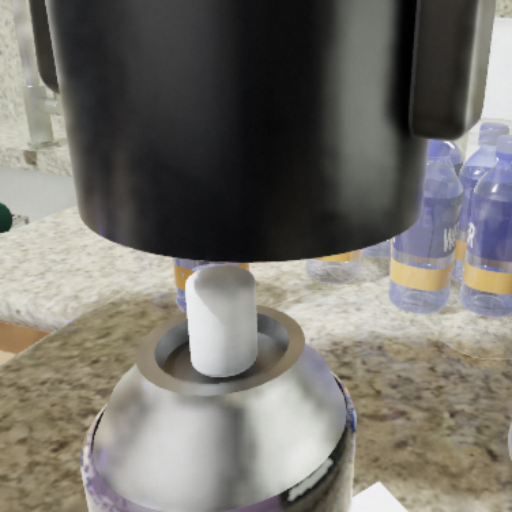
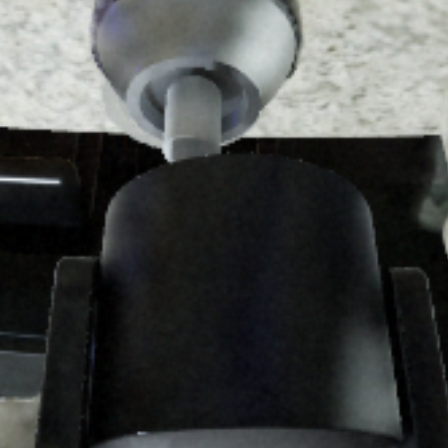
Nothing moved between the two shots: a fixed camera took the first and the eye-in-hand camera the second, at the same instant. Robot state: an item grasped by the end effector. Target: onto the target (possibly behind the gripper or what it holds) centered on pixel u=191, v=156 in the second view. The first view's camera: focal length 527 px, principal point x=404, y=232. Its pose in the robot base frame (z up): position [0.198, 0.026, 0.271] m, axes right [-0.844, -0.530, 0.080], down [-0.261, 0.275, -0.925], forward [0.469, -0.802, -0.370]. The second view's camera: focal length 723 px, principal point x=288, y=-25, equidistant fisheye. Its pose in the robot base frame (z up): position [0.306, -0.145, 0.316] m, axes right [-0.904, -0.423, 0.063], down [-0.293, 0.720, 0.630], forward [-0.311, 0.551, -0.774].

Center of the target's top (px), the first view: x=220, y=276
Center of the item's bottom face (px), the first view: x=264, y=196
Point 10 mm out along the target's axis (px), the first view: x=218, y=224
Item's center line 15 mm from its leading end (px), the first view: x=262, y=101
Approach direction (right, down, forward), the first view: [-0.08, 0.93, 0.37]
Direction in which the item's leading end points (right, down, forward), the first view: [-0.08, 0.93, 0.37]
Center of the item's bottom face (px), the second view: x=238, y=230
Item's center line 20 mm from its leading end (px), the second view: x=241, y=323
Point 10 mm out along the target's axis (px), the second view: x=190, y=196
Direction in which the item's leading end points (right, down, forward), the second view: [-0.06, -0.63, 0.78]
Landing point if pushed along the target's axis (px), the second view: x=237, y=161
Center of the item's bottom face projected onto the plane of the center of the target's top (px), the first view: x=266, y=289
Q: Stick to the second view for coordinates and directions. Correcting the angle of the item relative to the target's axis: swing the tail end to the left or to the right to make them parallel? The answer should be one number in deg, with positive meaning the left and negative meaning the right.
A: 0
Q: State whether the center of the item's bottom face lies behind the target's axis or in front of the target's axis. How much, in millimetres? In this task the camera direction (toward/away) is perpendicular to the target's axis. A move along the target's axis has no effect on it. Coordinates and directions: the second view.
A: Behind, 2 mm
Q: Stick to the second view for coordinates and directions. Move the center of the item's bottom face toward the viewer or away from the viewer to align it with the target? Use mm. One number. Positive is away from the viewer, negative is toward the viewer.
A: -2
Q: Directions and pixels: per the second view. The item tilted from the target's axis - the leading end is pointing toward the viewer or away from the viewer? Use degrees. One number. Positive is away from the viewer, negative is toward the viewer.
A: 0
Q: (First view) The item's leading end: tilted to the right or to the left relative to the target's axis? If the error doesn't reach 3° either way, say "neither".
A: neither
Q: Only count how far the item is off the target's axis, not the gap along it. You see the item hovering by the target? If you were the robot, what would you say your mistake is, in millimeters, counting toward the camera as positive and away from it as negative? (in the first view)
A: +6 mm
